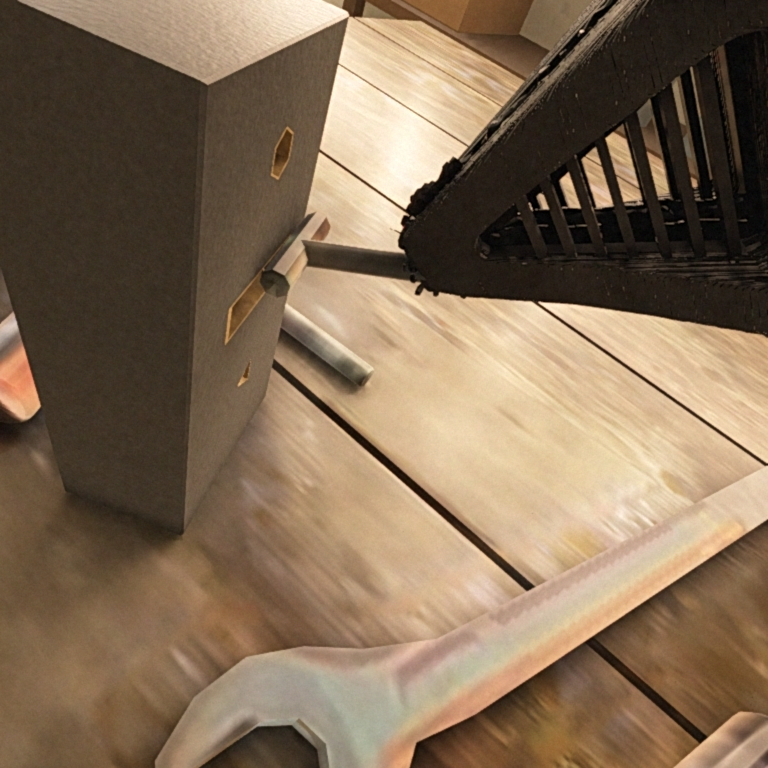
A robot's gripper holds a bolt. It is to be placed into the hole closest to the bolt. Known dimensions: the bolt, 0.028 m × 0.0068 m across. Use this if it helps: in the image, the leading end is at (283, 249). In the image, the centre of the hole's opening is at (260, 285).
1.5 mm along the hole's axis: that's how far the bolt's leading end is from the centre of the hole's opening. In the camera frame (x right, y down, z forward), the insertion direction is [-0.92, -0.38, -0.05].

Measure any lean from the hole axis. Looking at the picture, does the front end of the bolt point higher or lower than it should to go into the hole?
lower

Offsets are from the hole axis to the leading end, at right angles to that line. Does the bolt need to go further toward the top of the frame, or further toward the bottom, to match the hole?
Further toward the bottom

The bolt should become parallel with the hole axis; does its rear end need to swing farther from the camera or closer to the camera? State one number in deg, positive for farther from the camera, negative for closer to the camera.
10

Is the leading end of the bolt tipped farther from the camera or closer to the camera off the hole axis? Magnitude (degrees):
Farther, 10°

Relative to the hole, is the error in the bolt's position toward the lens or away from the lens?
Away from the lens
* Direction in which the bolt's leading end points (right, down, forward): [-0.97, -0.17, 0.14]
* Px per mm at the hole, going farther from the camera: 1.1
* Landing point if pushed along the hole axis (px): (277, 247)
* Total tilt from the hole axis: 17°
